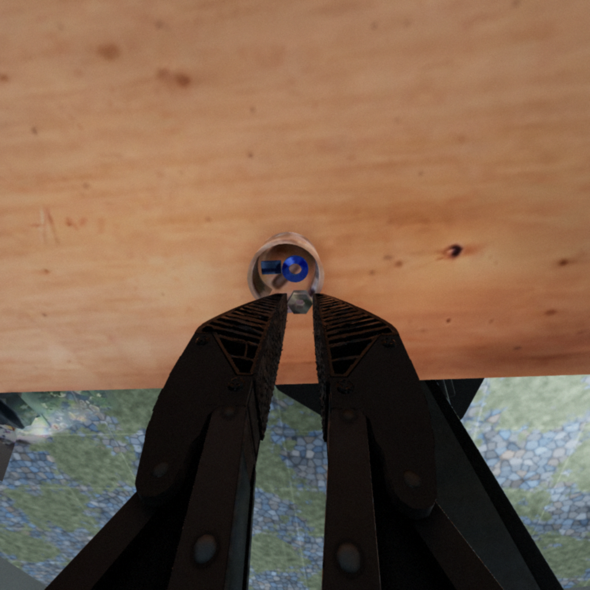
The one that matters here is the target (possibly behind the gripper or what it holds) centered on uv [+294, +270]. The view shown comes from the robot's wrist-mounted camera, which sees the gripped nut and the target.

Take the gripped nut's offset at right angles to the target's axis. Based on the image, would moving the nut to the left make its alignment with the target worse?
No
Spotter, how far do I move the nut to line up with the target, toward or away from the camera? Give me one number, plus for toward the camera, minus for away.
+8 mm
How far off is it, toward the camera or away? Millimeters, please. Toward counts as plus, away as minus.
-8 mm
